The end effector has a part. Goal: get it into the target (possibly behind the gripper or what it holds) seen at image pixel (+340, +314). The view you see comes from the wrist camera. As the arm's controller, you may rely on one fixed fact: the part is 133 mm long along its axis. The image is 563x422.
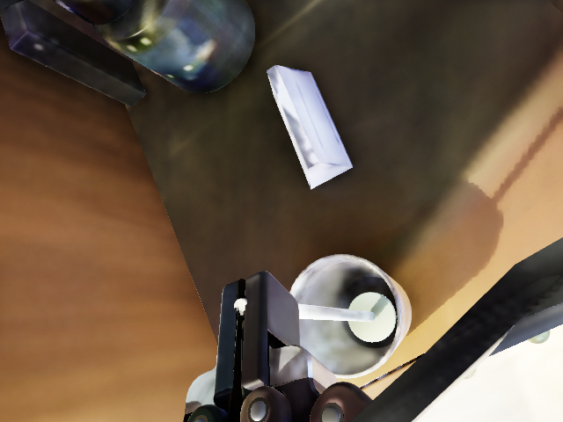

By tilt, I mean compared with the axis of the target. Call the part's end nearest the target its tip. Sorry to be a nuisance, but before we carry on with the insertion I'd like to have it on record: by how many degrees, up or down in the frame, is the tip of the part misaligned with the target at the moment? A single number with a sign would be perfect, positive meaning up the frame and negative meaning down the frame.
-3°

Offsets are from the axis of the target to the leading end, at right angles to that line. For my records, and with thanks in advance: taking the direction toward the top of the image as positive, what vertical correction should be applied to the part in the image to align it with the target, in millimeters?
+2.8 mm

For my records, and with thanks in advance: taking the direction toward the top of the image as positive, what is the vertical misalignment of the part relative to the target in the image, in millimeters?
-2.8 mm

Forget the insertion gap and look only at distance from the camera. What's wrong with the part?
Too close to the camera.
